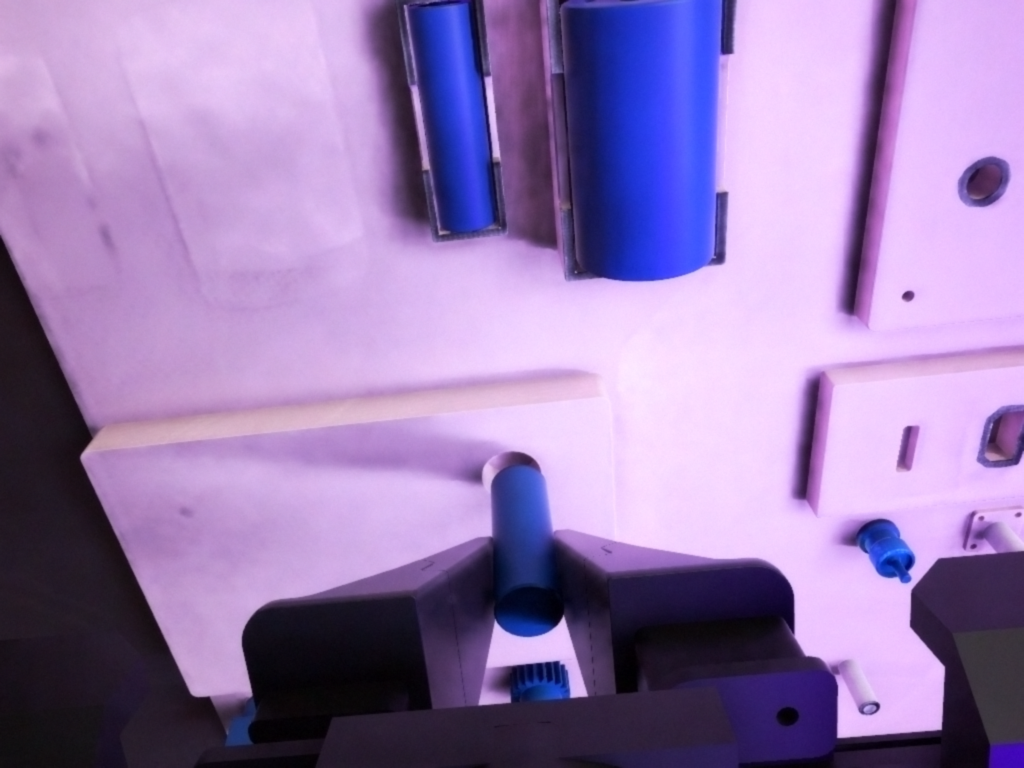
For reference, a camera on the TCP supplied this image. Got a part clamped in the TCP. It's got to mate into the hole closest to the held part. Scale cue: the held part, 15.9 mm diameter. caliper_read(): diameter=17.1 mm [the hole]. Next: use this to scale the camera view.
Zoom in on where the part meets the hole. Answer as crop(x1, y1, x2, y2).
crop(390, 330, 740, 680)
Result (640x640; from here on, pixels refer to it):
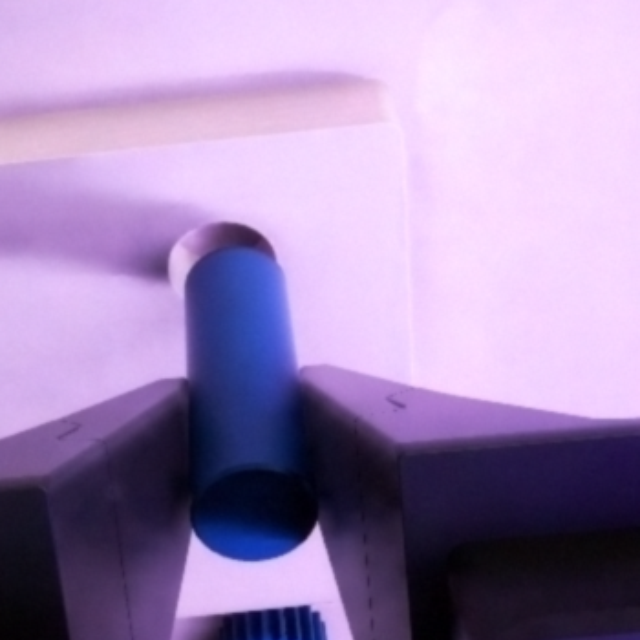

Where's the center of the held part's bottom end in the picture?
(235, 287)

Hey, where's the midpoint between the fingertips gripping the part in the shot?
(257, 396)

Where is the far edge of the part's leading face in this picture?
(238, 330)

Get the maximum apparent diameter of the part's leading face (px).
103

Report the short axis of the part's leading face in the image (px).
86

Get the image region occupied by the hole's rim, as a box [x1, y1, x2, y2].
[169, 223, 275, 308]

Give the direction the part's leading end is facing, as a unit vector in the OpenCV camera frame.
[-0.04, -0.45, 0.89]

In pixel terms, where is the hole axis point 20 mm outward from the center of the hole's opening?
(227, 348)

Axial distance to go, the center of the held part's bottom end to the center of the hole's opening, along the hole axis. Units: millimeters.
9 mm

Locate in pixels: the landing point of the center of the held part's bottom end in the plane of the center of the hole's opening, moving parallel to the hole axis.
(232, 251)

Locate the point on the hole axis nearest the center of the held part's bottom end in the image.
(224, 303)

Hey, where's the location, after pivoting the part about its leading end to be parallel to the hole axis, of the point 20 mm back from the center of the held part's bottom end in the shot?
(242, 375)

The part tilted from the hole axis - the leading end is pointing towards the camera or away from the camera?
away

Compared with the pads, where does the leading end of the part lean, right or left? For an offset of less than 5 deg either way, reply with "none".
none

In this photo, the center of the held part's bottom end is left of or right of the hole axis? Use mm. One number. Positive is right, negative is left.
2

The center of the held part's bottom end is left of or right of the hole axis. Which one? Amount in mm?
2 mm right

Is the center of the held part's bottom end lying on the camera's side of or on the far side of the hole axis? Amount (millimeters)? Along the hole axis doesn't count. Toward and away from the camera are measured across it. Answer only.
3 mm to the camera's side
